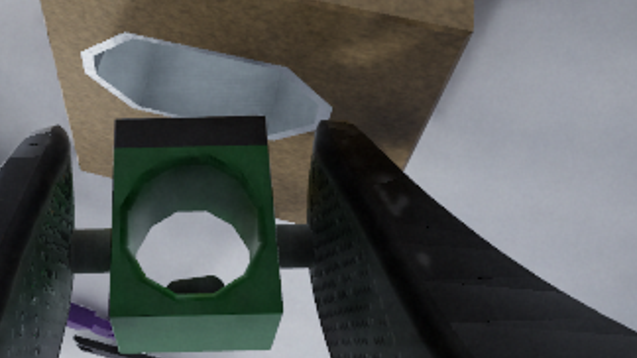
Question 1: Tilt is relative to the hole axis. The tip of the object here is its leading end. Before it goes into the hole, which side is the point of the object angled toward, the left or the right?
It's angled toward the left.
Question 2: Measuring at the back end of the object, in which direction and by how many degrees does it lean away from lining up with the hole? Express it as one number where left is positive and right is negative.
-15°
